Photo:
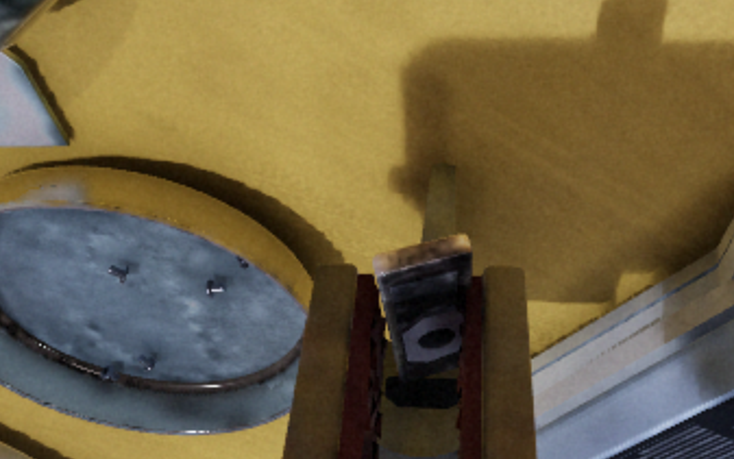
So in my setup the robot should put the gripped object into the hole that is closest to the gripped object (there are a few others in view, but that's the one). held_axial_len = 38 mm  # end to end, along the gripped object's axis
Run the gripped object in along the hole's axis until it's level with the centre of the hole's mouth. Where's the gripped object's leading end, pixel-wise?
(434, 393)

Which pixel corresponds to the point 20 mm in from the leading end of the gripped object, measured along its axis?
(429, 315)

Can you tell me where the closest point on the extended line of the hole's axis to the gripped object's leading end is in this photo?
(423, 367)

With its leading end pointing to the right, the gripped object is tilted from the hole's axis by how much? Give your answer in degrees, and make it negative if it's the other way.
1

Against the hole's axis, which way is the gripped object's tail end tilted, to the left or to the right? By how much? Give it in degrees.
1° left

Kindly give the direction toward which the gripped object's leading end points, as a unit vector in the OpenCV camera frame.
[0.00, 0.35, 0.94]

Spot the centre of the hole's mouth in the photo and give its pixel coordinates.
(424, 392)

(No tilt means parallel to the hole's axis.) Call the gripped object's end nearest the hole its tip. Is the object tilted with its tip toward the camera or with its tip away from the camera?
It's tilted 13° with its tip away from the camera.

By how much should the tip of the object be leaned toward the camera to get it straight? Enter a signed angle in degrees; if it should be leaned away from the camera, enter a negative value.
13°

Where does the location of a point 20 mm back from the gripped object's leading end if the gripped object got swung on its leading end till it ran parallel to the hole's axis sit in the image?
(430, 287)

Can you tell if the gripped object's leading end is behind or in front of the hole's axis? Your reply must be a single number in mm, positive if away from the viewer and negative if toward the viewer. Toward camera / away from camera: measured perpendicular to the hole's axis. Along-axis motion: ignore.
-0.2

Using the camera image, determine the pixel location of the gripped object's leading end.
(433, 367)
